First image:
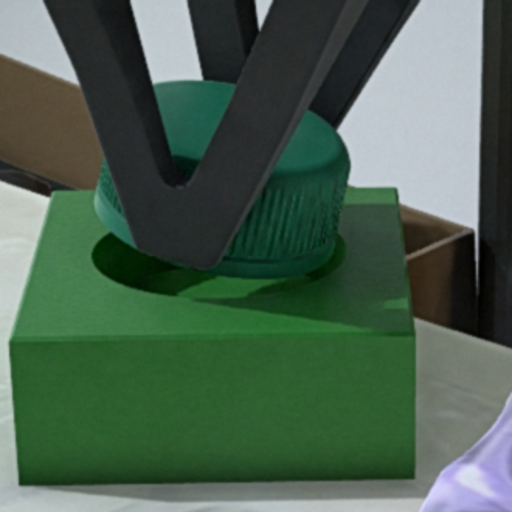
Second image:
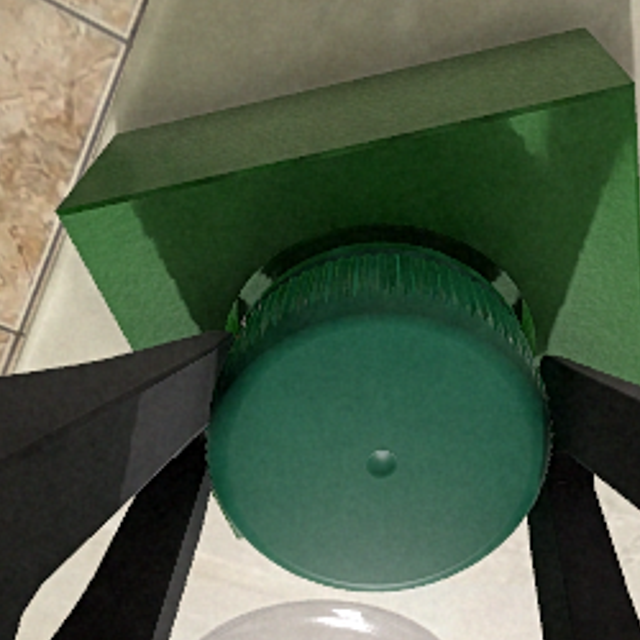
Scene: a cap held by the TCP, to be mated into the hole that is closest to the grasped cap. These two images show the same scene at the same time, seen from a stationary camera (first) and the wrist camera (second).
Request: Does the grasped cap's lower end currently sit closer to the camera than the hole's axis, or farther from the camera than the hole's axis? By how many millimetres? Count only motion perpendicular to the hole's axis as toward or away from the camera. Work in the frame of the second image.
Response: 0.7 mm farther

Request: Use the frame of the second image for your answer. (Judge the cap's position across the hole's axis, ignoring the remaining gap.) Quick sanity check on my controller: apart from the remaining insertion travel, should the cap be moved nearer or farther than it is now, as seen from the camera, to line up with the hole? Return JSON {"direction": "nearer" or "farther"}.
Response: {"direction": "nearer"}

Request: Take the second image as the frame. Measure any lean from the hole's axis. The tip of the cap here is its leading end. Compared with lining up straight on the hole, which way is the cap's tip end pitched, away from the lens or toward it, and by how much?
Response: Away from the lens, 13°

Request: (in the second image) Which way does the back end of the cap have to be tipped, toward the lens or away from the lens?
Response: Away from the lens

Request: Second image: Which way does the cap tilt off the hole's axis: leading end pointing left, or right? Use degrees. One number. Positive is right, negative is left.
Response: -1

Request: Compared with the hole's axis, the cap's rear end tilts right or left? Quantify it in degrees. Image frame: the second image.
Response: 1° right

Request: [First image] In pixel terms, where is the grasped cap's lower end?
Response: [215, 222]

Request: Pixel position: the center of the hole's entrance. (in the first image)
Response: [220, 250]

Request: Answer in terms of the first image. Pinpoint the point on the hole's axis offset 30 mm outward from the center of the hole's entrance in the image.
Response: [214, 88]

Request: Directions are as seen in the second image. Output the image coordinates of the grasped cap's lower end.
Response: [381, 388]

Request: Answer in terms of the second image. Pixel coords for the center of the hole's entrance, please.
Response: [381, 361]

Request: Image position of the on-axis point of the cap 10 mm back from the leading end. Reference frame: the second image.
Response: [383, 424]

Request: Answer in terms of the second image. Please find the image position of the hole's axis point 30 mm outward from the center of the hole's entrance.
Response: [382, 525]

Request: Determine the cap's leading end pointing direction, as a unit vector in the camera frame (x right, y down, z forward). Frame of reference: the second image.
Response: [-0.07, -0.36, 0.93]

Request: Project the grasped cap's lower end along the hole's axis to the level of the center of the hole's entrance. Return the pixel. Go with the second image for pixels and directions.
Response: [381, 364]

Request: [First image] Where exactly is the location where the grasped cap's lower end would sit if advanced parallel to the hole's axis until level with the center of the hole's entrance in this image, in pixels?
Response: [216, 250]
